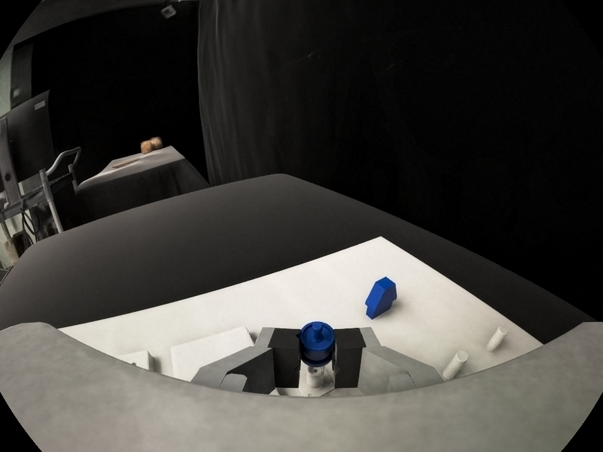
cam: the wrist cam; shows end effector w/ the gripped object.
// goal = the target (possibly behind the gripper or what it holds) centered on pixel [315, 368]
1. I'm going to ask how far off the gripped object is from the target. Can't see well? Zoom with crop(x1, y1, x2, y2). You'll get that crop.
crop(280, 300, 380, 400)
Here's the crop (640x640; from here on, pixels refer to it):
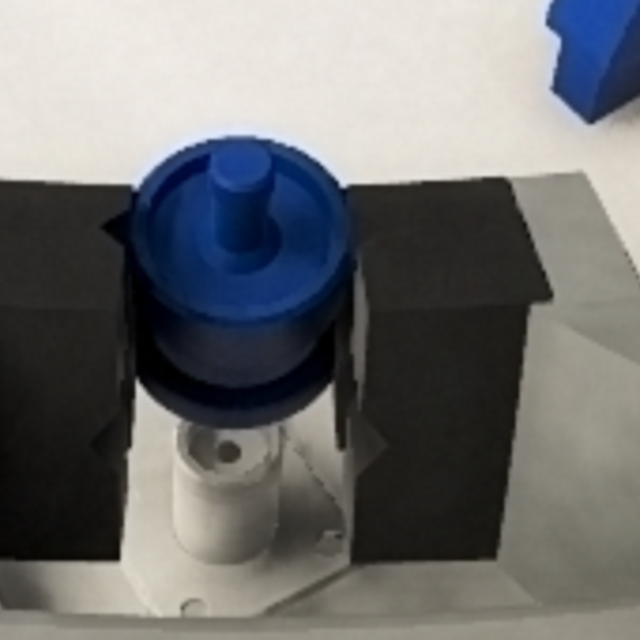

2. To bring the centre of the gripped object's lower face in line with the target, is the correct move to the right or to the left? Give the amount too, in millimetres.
Left, 0.2 mm

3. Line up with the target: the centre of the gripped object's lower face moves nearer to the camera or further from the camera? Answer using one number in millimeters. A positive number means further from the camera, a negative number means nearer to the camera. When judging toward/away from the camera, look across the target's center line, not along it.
+1.7

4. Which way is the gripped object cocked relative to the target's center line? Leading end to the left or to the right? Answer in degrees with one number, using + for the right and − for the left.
0

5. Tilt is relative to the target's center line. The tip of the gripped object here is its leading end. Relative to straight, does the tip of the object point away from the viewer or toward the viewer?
away

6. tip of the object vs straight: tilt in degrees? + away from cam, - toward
+6°
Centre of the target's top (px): [228, 439]
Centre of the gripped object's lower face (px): [235, 334]
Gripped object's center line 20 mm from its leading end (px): [242, 177]
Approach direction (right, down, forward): [0.03, 0.89, 0.45]
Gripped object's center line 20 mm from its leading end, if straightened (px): [240, 145]
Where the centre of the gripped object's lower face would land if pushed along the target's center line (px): [230, 458]
